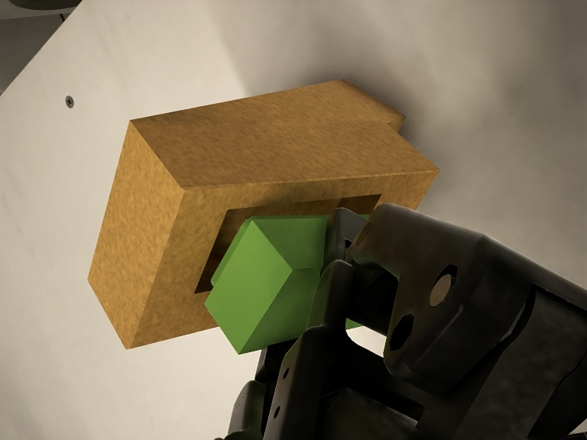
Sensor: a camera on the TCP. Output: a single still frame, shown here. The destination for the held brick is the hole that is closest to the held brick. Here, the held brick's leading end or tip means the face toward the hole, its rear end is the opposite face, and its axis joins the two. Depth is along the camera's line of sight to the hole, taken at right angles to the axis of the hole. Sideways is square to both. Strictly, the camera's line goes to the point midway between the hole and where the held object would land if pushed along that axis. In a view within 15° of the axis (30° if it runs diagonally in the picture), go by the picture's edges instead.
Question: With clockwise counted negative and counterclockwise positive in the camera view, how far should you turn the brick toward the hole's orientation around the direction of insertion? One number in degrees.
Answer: +6.8°

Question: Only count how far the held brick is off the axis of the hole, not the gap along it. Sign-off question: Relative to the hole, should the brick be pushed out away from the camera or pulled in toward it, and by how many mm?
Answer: Out away from the camera, 2.4 mm

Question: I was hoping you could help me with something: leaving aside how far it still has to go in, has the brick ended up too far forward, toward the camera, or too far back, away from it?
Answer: forward

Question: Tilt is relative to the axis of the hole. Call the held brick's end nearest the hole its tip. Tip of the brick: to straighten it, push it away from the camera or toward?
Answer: Away

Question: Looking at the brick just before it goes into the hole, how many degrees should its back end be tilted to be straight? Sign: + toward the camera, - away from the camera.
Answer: +1.7°
